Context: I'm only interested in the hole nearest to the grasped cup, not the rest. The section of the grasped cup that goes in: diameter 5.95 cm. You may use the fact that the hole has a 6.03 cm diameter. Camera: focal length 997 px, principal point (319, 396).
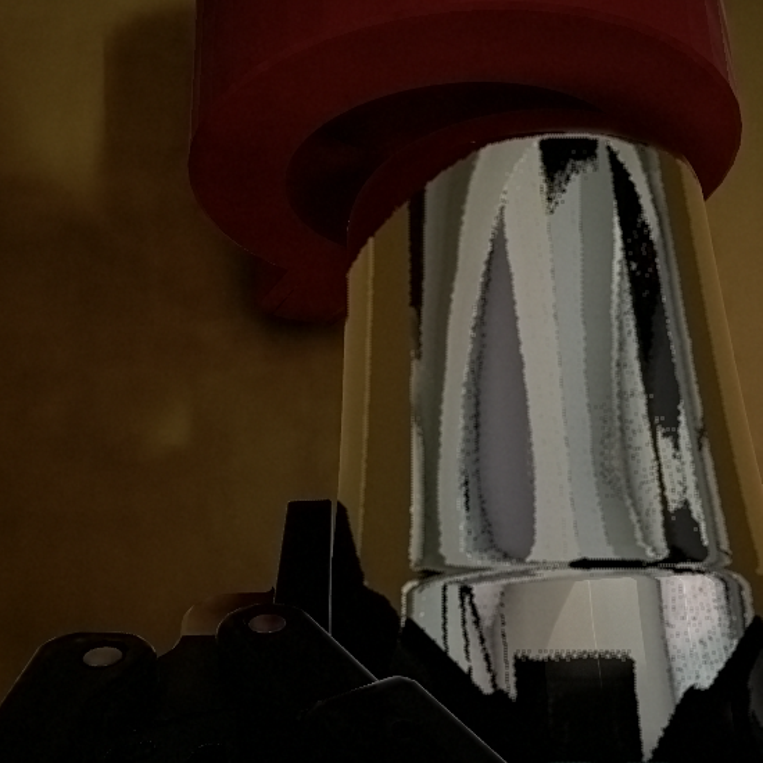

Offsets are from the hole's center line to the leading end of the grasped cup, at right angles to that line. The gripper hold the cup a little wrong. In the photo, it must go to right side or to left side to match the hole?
Left side

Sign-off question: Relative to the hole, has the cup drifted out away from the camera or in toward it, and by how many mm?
In toward the camera, 2.3 mm

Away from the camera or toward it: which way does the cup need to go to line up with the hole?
away
